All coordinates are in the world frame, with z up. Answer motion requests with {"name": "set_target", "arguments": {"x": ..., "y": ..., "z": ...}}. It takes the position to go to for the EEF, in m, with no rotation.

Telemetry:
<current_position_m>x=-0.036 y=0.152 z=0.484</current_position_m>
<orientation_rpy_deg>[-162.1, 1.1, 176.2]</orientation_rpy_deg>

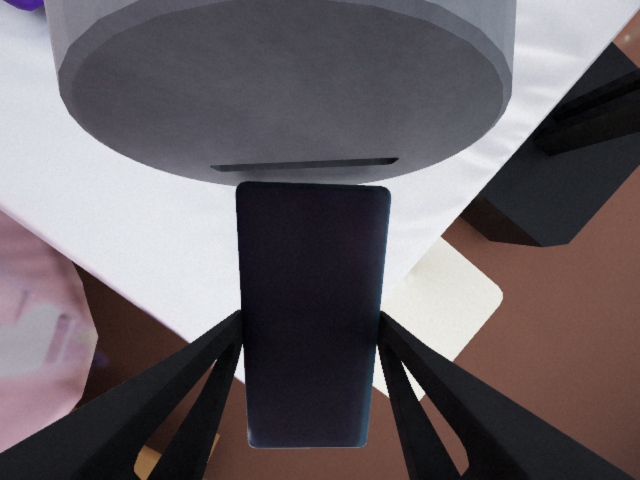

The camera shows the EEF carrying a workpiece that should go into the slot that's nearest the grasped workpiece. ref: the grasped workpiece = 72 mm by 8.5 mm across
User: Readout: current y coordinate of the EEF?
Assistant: 0.152
